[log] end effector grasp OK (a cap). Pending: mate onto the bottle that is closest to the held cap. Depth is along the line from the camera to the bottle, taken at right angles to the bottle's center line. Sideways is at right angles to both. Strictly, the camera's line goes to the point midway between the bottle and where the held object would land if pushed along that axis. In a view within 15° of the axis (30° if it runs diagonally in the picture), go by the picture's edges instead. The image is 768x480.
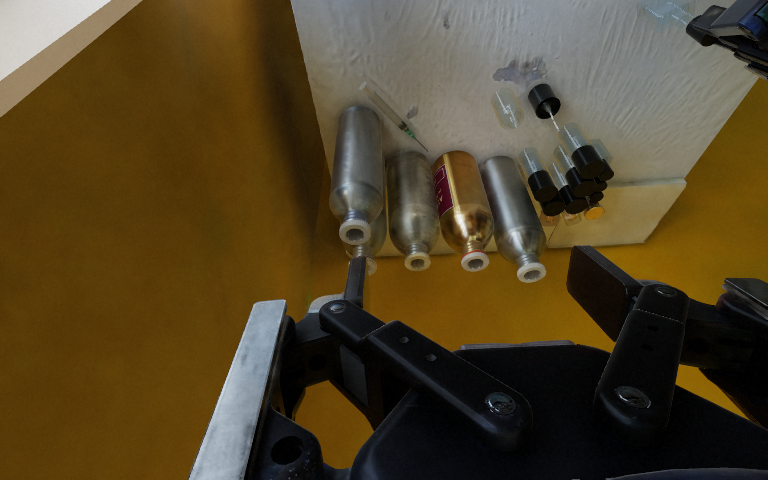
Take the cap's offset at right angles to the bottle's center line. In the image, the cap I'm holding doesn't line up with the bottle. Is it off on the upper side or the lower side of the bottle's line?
upper
